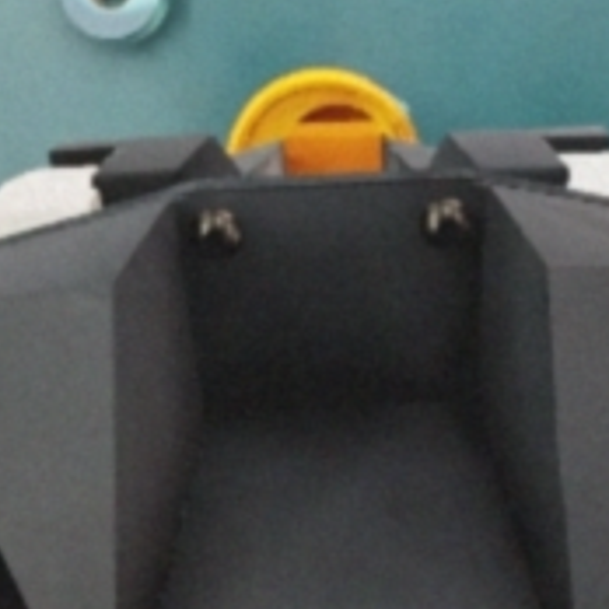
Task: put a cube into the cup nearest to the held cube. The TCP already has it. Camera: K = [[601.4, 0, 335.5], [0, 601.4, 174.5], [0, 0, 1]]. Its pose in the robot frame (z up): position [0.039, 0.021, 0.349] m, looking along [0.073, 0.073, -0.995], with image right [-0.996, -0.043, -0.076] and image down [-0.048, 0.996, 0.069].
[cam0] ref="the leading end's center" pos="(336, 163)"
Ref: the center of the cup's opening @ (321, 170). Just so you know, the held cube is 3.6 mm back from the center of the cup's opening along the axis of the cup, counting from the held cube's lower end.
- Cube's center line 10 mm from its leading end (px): (335, 170)
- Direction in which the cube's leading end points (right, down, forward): [0.02, -0.21, 0.98]
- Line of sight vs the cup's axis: 7°
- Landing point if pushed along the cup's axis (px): (336, 163)
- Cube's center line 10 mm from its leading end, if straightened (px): (333, 165)
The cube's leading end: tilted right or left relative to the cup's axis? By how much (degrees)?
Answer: Left, 3°
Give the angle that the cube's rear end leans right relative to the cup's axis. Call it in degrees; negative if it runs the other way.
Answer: +3
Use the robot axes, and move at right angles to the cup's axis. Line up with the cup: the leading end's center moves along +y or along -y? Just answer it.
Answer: +y
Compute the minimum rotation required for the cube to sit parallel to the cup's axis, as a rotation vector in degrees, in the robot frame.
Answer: [8, 4, 0]
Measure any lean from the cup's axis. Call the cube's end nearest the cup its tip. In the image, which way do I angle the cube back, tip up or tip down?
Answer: Tip down
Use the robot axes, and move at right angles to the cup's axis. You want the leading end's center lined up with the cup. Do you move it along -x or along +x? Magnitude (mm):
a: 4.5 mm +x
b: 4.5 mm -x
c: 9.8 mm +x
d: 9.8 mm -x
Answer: a
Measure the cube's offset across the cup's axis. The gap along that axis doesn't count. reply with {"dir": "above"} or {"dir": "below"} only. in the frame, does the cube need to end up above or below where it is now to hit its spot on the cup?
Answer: {"dir": "below"}
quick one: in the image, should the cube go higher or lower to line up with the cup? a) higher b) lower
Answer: b
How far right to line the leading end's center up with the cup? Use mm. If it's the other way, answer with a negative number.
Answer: -4.6
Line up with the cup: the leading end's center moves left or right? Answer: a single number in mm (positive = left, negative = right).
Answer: +4.6
